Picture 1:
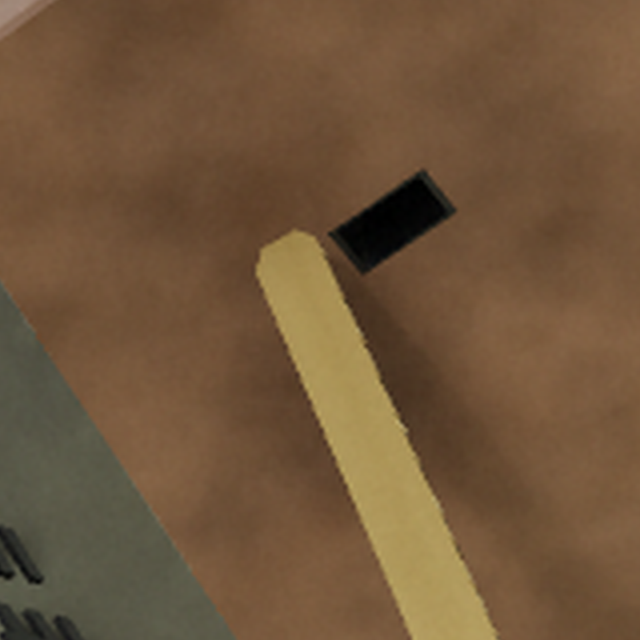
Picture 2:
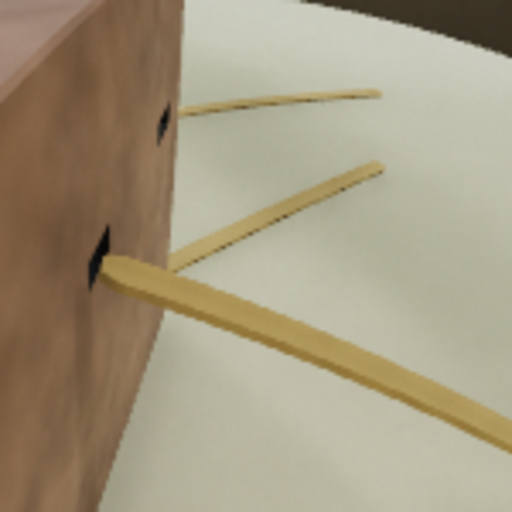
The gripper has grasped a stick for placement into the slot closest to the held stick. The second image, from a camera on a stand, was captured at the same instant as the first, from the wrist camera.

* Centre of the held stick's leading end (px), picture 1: (282, 245)
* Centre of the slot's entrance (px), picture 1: (392, 222)
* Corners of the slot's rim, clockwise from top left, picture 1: (336, 232), (419, 176), (448, 213), (367, 268)
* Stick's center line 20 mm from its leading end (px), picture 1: (347, 393)
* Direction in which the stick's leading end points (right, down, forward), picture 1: [-0.31, -0.68, 0.66]
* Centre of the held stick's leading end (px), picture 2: (100, 267)
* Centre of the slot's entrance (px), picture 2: (99, 255)
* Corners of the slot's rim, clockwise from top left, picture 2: (108, 223), (108, 249), (90, 289), (89, 263)
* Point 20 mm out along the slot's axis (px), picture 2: (265, 289)
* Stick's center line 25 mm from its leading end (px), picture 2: (310, 344)
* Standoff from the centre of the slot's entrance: 2.3 mm
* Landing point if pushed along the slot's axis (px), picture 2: (79, 263)
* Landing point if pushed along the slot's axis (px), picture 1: (282, 232)
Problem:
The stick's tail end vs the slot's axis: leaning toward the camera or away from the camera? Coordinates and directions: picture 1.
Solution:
Away
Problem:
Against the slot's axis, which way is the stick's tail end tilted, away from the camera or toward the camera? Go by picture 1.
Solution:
Away
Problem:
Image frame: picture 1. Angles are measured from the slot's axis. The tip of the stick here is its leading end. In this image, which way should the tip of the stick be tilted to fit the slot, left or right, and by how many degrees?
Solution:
Right, 14 degrees
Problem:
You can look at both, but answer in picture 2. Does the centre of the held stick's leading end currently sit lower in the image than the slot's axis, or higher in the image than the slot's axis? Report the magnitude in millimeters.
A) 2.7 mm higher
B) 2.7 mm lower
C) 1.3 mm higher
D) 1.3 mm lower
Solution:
D
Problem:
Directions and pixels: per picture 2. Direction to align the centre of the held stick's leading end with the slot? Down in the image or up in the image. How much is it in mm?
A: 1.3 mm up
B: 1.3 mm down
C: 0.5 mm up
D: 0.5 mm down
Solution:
A
